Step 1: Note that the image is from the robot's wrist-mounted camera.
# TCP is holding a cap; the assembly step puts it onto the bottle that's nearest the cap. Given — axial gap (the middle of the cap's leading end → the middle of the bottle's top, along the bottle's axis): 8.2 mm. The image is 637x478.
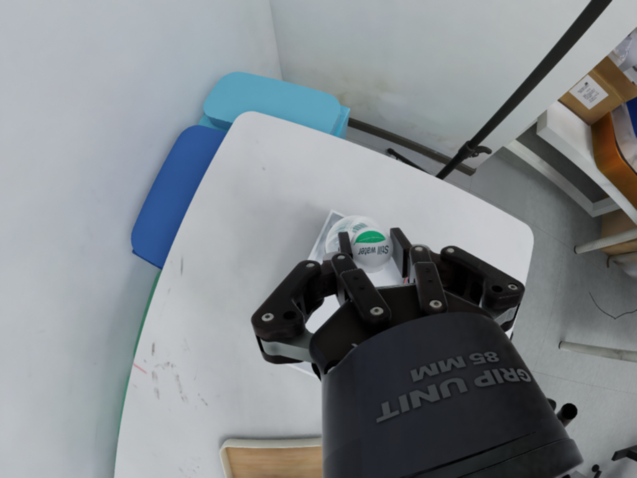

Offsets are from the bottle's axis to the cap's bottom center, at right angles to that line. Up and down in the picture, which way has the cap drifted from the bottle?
Down

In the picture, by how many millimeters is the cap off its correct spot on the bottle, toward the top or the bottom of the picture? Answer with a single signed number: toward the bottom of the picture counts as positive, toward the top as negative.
+18.4 mm

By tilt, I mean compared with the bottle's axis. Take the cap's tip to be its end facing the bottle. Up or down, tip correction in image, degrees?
Up 12°

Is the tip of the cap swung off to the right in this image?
Yes.

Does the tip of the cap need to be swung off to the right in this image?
No.

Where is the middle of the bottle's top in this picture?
(365, 231)

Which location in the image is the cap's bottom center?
(369, 252)

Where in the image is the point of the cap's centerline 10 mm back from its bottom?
(371, 248)

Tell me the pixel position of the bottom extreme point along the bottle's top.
(365, 247)

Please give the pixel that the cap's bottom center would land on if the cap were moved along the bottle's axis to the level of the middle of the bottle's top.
(368, 254)

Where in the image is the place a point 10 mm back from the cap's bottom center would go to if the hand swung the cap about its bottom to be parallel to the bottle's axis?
(372, 251)

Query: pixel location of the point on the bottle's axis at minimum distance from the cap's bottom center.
(367, 229)
